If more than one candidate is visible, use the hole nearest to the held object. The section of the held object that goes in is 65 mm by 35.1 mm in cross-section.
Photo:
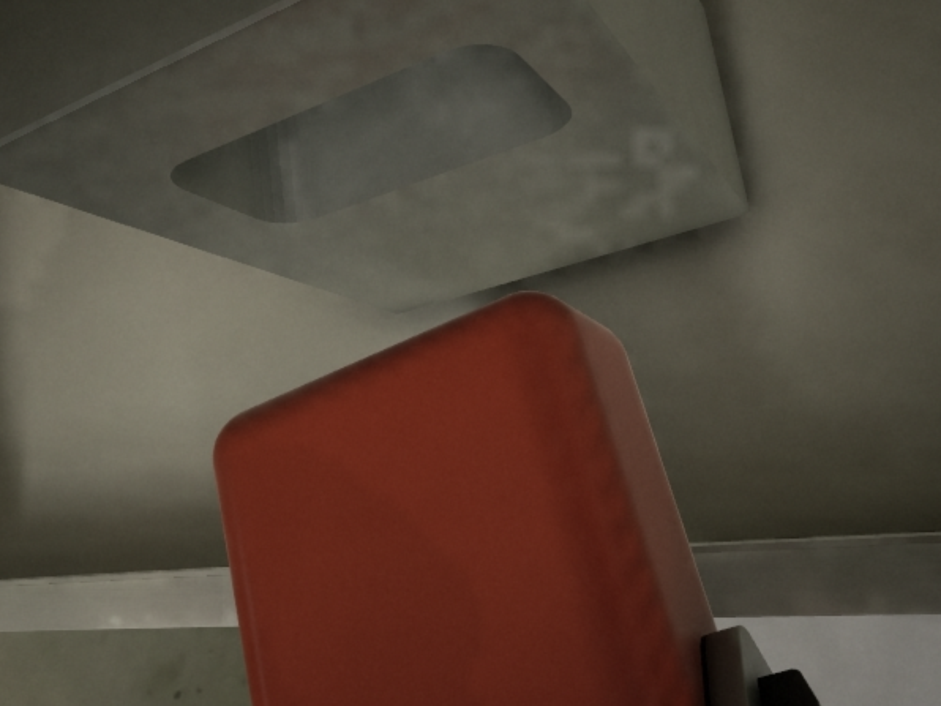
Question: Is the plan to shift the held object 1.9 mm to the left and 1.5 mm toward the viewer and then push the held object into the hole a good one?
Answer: Not yet. Swing the held object's rear end 6° to the left and 6° away from the viewer, pivoting on its leading end. Then make that move, and push it straight in.
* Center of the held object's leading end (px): [408, 366]
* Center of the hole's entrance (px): [369, 148]
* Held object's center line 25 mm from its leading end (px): [443, 516]
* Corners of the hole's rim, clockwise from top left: [149, 176], [494, 30], [587, 122], [284, 229]
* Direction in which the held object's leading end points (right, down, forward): [-0.24, -0.91, 0.34]
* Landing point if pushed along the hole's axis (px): [381, 151]
